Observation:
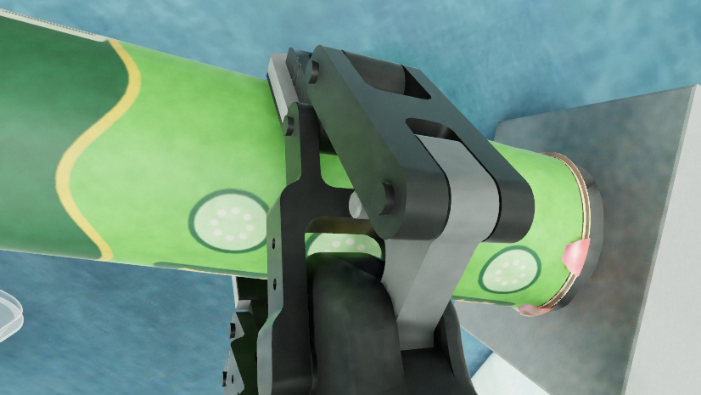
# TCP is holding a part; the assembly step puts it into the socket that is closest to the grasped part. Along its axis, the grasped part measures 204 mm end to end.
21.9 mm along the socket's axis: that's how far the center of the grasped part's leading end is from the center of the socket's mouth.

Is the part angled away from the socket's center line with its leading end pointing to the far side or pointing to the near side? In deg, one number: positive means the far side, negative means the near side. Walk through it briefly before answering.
If it were straight, the part would be seen about 58° from end-on
It's seen about 54° from end-on
Its rear end leans 58 - 54 = 4° to the near side, so its leading end points to the far side
So: 4
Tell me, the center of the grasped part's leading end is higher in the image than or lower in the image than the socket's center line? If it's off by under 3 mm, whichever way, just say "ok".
ok
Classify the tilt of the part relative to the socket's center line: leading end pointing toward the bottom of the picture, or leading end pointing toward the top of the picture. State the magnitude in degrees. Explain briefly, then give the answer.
Leading end at (533, 233)
50 mm back along its center line: (426, 214)
If it were straight, that would be at (425, 207)
The difference has a component of 6.0 px toward the bottom of the picture
At about 2.6 px/mm, that's 6.0 / 2.6 = 2.3 mm
Its rear end leans asin(2.3 / 50) = 3° that way, so its leading end points toward the top of the picture
So: up, 3 degrees
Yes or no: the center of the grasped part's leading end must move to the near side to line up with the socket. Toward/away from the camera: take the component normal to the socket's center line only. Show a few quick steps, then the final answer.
Leading end at (533, 233), socket at (551, 237)
Gap along the axis ≈ 21.9 mm
Pushed straight in, it lands at (575, 244)
Its miss has a component of 24.6 px to the near side
Scale that way ≈ 1.32 px/mm
Offset = 24.6 / 1.32 = 18.6 mm
So: no
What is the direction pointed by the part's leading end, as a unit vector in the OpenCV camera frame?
[0.90, 0.18, 0.40]
